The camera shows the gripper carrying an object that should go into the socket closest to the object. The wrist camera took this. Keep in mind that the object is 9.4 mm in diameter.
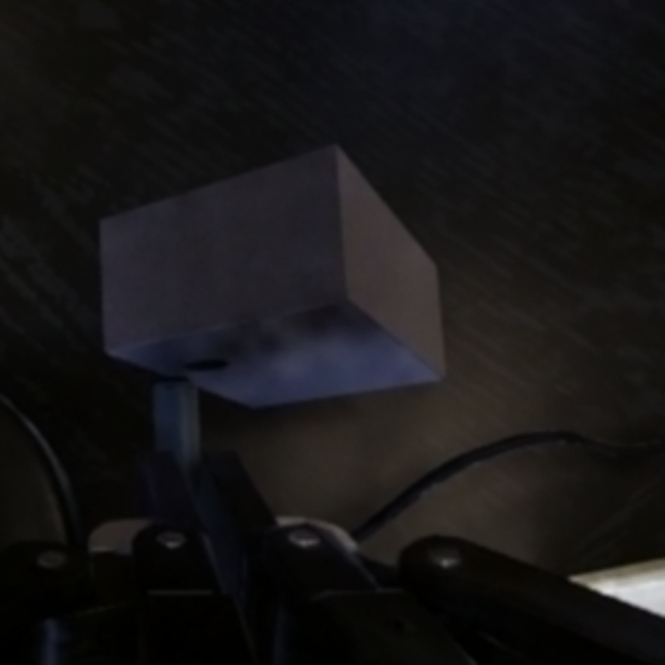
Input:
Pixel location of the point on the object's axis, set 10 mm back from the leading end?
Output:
[176, 424]

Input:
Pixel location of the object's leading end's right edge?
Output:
[194, 376]

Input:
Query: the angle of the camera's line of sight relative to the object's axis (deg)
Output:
77.9

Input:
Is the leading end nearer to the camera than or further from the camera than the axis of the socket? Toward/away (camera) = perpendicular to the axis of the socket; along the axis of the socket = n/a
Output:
Nearer

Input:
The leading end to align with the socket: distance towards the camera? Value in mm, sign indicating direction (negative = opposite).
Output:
-3.5

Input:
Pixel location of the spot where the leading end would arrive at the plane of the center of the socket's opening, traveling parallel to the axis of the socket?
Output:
[173, 363]

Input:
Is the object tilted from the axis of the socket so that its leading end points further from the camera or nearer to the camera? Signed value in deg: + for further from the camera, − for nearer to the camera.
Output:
-1.1

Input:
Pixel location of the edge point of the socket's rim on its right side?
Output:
[230, 363]

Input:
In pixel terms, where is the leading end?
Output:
[174, 377]

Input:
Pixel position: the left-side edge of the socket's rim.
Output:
[182, 367]

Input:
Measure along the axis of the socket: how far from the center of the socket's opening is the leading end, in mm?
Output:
3.0 mm

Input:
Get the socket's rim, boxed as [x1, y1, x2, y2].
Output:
[182, 359, 230, 371]

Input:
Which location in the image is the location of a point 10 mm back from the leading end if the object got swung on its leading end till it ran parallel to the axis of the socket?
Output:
[176, 423]

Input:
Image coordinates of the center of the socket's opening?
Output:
[206, 365]

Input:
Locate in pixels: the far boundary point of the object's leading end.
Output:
[174, 381]

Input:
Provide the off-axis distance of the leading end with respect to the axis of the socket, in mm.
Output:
7.7
